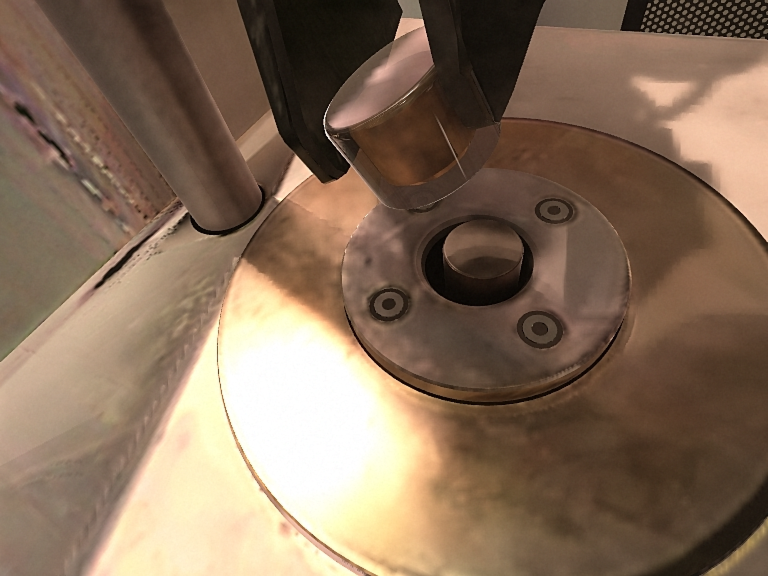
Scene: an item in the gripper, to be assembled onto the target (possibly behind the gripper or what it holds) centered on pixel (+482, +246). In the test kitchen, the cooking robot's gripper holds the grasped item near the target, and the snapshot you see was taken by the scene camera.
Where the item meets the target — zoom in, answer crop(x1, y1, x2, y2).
crop(180, 0, 540, 360)
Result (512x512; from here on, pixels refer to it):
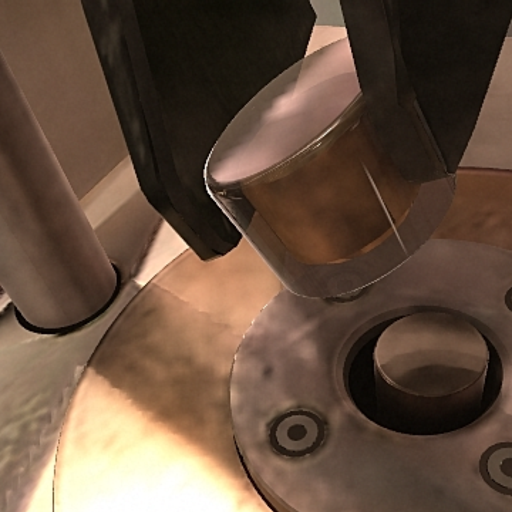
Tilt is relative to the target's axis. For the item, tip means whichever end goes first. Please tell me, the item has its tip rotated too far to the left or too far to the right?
Too far to the right.
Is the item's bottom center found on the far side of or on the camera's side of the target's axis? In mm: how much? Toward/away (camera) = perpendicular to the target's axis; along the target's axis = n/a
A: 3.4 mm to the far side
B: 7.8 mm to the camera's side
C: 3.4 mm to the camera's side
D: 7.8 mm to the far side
C
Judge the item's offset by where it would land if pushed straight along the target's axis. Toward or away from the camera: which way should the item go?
Away from the camera
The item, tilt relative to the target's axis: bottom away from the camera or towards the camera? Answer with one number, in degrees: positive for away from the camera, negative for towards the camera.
-2
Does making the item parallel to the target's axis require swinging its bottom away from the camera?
yes
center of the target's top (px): (430, 350)
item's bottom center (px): (363, 225)
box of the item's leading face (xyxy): [281, 154, 458, 300]
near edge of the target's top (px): (432, 396)
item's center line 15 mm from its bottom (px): (298, 123)
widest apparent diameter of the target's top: 117 px
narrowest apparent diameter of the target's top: 85 px
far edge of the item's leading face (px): (367, 169)
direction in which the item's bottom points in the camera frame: [0.55, 0.54, 0.63]
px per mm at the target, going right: 6.3
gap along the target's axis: 28.0 mm
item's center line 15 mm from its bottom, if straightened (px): (355, 106)
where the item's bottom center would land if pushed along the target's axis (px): (372, 367)
